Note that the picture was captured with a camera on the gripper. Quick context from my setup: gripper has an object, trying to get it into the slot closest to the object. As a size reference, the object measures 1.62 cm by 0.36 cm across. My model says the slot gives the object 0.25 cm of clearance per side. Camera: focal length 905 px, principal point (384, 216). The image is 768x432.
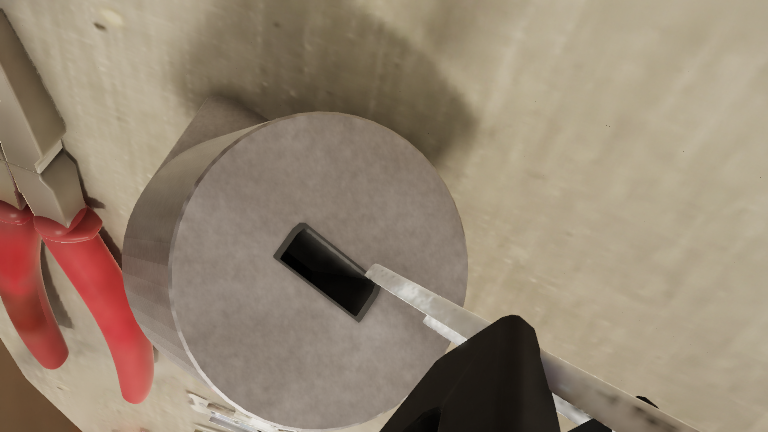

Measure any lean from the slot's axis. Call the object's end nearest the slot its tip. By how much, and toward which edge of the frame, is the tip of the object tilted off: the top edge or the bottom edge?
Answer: 5° toward the top edge
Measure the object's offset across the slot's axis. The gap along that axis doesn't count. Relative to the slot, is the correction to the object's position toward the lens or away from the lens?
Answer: Toward the lens
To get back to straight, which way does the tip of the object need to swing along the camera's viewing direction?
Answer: Toward the camera
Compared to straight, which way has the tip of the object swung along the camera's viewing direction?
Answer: Away from the camera
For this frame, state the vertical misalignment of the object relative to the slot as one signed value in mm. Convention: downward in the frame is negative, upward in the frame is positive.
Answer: -1.9 mm
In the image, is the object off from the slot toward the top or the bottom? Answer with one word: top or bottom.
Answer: bottom
